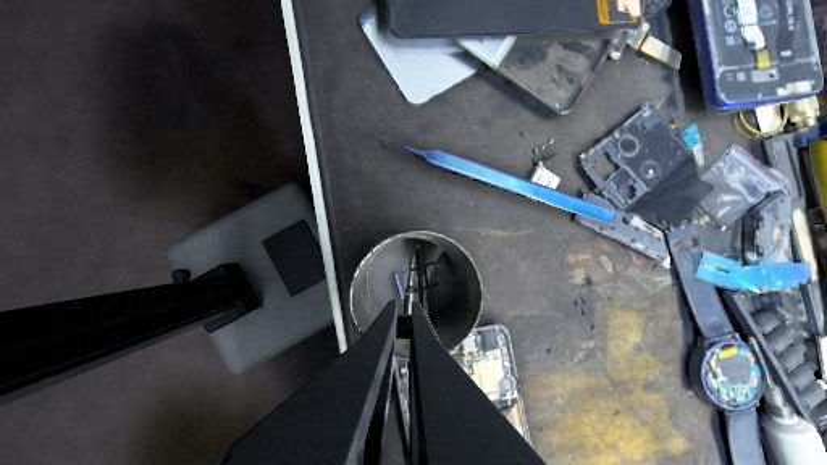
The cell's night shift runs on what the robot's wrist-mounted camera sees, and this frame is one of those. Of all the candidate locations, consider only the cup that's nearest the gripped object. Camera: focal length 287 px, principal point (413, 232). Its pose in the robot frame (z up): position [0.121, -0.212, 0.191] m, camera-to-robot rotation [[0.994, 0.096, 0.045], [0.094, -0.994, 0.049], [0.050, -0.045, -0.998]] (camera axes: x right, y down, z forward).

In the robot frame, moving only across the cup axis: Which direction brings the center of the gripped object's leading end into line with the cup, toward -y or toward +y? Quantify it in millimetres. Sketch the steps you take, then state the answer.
Move to the right ≈ 5.7 mm, along [1.00, 0.09, 0.00]
Move toward the bottom of the picture ≈ -11.7 mm, along [0.09, -1.00, 0.00]
y: 5.7 × 0.09 + -11.7 × -1.0 = 12.2 mm
Answer: 12.2 mm +y
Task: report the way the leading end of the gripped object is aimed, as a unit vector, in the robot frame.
[0.01, -0.08, -1.00]
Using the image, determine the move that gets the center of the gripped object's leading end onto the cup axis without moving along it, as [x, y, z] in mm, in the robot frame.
[4.6, 12.2, 0.0]
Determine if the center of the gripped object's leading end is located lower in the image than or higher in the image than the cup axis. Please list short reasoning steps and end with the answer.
Leading end at (403, 324), cup at (417, 296)
Gap along the axis ≈ 1.4 mm
Pushed straight in, it lands at (403, 323)
Its miss has a component of 27.6 px toward the bottom of the picture
Scale that way ≈ 2.36 px/mm
Offset = 27.6 / 2.36 = 11.7 mm
Answer: lower
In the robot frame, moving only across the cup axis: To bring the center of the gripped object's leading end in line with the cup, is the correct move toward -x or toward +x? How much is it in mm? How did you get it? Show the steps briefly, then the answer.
Move to the right ≈ 5.7 mm, along [1.00, 0.09, 0.00]
Move toward the bottom of the picture ≈ -11.7 mm, along [0.09, -1.00, 0.00]
x: 5.7 × 1.0 + -11.7 × 0.09 = 4.6 mm
Answer: 4.6 mm +x
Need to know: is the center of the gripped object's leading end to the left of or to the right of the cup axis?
left
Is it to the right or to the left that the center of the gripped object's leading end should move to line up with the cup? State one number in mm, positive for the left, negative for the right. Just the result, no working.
-5.7
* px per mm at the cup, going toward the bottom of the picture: 2.4
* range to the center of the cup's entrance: 12.6 cm
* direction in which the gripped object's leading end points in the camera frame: [-0.05, 0.12, 0.99]
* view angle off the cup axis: 11°
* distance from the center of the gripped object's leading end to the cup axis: 13.0 mm
